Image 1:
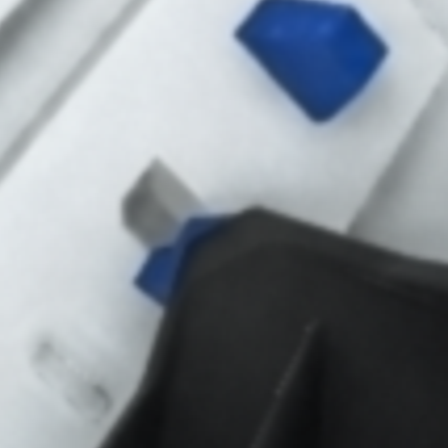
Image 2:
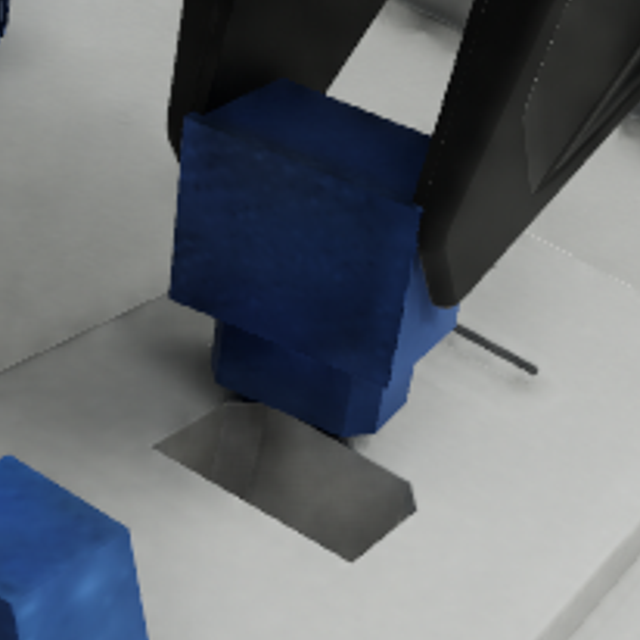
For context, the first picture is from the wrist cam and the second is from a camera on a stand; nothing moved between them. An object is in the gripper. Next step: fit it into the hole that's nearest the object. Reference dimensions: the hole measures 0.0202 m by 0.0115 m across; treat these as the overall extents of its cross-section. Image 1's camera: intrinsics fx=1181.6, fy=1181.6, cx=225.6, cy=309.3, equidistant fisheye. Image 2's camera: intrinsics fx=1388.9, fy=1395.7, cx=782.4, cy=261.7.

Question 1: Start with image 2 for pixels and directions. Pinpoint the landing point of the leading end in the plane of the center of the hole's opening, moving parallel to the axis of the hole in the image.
(300, 403)

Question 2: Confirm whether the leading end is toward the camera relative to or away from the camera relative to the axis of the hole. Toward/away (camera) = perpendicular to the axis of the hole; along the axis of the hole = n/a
Away

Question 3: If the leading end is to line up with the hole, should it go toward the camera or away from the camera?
Toward

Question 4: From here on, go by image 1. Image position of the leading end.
(183, 292)

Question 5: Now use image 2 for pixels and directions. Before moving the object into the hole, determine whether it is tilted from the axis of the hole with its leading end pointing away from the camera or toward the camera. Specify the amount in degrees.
Away, 1°

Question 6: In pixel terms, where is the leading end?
(303, 389)

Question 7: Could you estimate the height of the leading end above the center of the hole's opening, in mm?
1.6 mm

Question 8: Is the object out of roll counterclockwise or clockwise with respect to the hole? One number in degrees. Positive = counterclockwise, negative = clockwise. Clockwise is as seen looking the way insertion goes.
5

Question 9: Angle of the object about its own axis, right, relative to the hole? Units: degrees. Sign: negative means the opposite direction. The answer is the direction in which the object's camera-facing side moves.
5

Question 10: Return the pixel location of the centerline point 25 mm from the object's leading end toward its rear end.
(340, 145)

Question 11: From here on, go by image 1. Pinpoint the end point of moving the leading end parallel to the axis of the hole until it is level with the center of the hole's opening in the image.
(177, 292)

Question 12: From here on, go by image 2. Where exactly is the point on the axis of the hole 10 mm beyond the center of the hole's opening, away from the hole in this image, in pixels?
(318, 377)

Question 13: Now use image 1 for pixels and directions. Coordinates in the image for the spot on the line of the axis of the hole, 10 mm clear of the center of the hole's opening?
(219, 227)

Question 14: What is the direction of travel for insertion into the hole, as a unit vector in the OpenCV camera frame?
[-0.58, -0.03, 0.82]

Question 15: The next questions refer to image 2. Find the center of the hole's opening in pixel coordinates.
(296, 471)

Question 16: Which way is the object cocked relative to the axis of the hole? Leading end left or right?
Right

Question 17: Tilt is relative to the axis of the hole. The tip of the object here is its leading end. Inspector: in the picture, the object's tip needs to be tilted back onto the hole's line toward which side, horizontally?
Left

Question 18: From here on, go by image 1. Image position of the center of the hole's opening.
(180, 229)
